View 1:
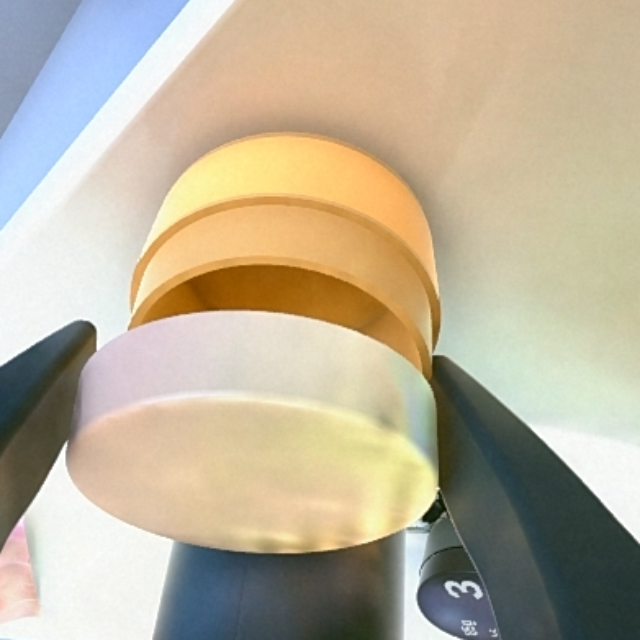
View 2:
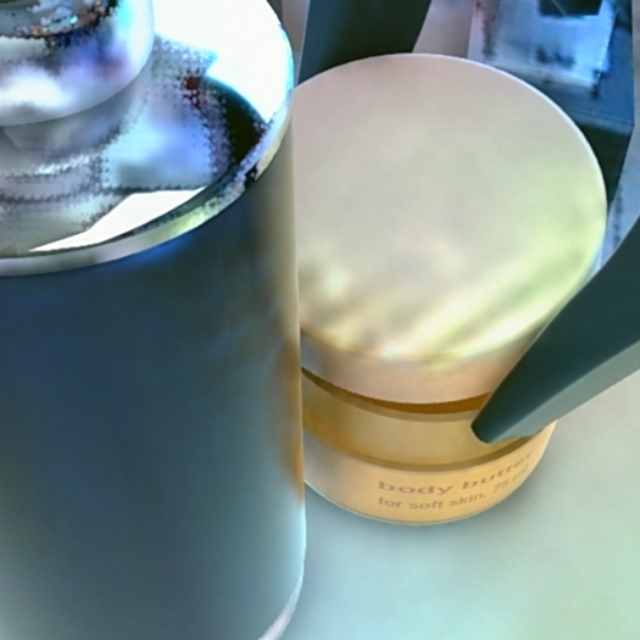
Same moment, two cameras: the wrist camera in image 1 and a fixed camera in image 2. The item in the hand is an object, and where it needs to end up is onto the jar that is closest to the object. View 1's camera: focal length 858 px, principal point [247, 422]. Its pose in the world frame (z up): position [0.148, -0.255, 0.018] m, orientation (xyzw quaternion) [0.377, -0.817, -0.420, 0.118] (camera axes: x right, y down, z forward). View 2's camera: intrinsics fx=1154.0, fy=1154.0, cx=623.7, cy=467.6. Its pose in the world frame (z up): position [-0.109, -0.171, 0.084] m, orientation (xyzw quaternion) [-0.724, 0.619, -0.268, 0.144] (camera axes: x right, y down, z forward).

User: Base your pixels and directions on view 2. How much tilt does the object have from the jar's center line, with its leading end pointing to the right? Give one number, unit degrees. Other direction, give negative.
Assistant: +6
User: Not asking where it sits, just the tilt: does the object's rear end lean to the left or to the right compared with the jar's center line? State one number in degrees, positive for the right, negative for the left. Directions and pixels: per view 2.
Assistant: -6
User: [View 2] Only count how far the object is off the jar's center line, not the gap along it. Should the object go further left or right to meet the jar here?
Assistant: right
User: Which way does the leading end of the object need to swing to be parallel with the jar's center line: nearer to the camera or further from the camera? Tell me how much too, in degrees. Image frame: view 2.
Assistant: 9° nearer
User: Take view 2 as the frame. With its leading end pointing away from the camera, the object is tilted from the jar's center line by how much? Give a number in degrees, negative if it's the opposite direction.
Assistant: +9
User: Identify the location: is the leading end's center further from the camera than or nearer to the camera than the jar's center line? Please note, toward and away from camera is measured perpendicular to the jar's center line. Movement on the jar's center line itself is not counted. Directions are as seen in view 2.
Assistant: further
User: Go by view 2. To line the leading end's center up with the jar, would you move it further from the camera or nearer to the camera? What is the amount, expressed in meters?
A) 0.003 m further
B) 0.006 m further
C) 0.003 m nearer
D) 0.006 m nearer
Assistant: C
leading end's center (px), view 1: [255, 413]
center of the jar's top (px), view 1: [275, 375]
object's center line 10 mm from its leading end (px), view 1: [252, 457]
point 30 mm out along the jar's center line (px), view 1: [259, 490]
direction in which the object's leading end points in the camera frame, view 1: [0.07, -0.88, 0.47]
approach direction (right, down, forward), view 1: [0.12, -0.78, 0.62]
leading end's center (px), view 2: [424, 247]
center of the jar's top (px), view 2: [425, 295]
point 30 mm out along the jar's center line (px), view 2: [436, 191]
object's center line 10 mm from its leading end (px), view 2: [421, 217]
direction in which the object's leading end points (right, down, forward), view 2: [-0.11, 0.41, 0.90]
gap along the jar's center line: 0.012 m
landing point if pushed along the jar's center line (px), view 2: [420, 285]
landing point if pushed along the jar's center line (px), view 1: [262, 371]
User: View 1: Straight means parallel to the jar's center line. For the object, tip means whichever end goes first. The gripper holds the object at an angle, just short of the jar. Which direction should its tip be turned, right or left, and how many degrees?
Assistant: Right, 4 degrees
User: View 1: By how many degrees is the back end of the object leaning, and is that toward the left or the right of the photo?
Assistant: 4°, toward the right.
